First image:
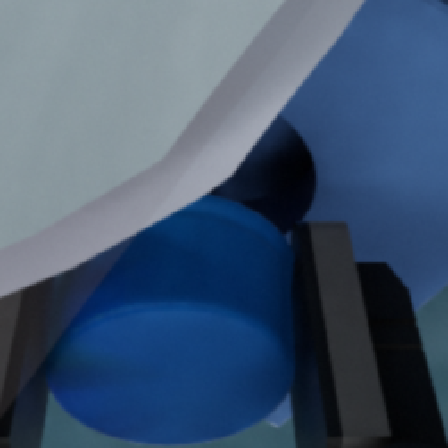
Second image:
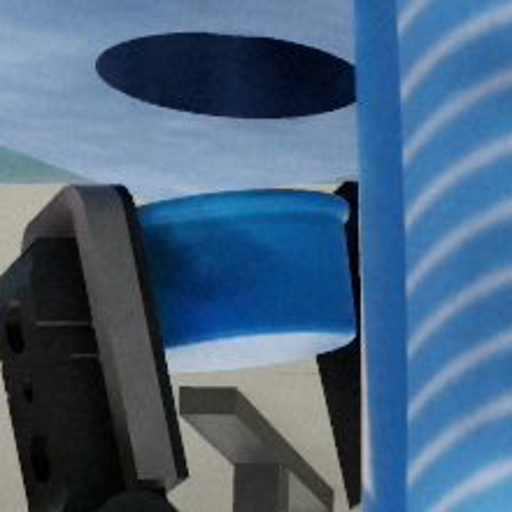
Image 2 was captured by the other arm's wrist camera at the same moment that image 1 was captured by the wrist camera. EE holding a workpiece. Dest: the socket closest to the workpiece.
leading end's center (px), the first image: [173, 269]
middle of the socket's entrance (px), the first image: [198, 170]
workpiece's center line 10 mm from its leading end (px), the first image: [172, 330]
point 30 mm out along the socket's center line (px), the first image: [153, 341]
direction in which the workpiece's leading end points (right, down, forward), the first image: [-0.04, -0.64, 0.77]
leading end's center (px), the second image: [218, 212]
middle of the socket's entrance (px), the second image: [232, 77]
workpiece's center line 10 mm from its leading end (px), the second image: [230, 292]
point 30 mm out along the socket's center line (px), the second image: [227, 318]
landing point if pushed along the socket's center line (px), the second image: [221, 82]
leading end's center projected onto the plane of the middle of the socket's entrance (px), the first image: [196, 184]
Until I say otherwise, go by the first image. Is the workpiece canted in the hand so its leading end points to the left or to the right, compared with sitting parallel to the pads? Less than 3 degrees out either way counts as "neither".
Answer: neither
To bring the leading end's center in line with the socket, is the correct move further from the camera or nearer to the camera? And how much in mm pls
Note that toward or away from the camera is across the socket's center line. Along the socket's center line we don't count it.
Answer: 2.8 mm nearer
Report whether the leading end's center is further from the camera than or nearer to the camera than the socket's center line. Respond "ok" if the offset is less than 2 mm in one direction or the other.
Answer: further
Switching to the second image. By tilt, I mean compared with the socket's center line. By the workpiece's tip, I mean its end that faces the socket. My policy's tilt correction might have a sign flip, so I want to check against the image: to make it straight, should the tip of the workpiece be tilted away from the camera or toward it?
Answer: The tip should be tilted away from the camera.
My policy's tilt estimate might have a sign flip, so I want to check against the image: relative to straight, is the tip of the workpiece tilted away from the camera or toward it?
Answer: The tip is tilted toward the camera.
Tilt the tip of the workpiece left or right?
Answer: Right
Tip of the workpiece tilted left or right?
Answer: Left
